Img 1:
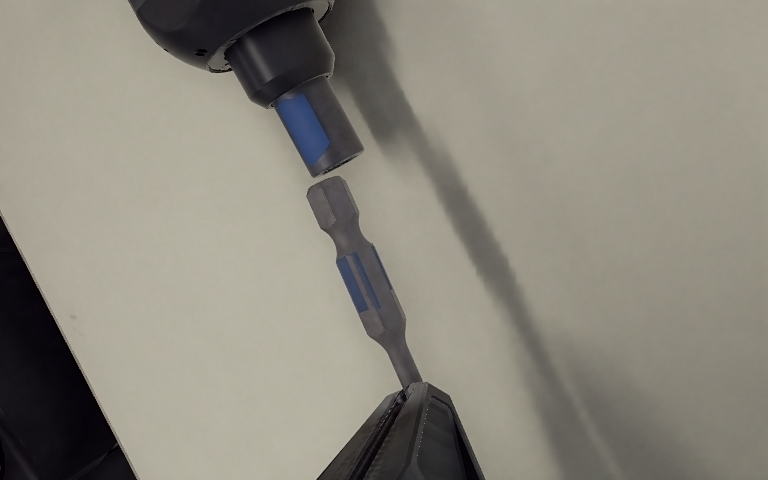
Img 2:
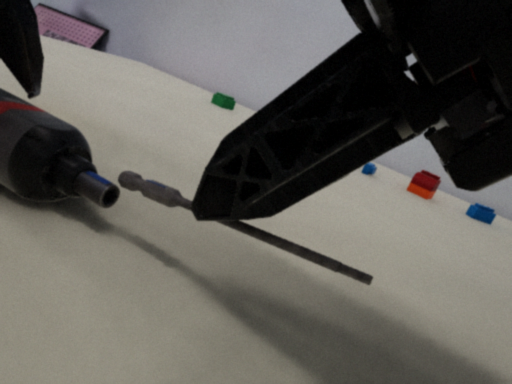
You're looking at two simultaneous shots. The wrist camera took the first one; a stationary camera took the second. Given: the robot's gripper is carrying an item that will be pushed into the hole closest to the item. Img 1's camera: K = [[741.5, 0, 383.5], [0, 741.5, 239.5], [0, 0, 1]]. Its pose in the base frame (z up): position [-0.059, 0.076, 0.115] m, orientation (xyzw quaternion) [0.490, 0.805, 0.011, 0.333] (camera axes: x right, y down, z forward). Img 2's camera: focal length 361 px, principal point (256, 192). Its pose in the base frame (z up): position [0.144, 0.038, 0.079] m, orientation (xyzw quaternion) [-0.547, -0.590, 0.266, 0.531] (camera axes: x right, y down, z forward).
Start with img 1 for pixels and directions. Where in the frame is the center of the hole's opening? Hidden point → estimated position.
(339, 165)
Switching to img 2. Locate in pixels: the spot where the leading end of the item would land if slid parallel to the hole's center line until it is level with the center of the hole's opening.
(120, 176)
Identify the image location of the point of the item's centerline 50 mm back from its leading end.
(230, 222)
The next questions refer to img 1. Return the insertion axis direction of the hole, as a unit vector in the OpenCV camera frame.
[-0.47, -0.88, -0.06]
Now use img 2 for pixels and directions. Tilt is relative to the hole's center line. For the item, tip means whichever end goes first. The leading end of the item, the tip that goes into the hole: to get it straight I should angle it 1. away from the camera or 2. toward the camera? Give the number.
2
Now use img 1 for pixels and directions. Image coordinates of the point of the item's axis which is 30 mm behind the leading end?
(398, 353)
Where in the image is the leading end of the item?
(323, 182)
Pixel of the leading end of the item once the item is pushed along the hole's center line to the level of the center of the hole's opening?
(318, 173)
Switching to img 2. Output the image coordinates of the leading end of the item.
(123, 177)
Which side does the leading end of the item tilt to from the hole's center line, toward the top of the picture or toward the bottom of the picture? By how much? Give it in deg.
Down, 5°
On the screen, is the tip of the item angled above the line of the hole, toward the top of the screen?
No
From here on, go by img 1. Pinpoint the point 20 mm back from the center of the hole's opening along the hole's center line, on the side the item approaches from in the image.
(394, 266)
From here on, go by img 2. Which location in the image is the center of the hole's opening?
(110, 197)
